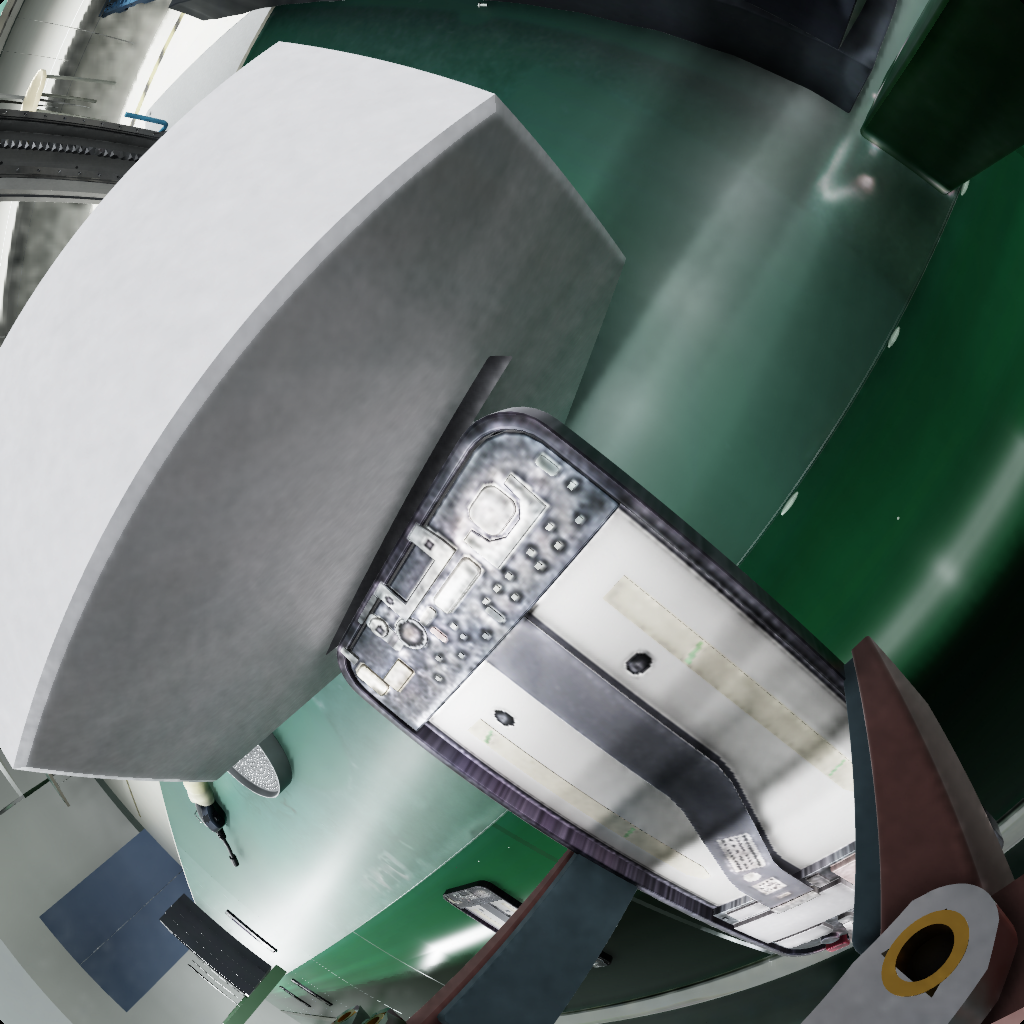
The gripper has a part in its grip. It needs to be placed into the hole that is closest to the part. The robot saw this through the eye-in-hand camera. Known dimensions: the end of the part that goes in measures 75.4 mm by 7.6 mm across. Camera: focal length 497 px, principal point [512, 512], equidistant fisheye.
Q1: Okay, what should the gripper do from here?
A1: Shift the part 3 mm up in the image and 3 mm away from the camera. Then slide it straight in.
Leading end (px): [396, 551]
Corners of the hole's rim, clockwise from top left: [488, 355], [513, 355], [351, 634], [324, 656]
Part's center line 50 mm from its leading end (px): [602, 716]
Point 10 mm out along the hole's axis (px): [438, 562]
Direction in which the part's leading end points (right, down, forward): [-0.78, -0.62, 0.08]
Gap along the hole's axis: 3 mm
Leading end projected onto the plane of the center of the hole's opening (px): [384, 540]
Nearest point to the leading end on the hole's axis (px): [411, 539]
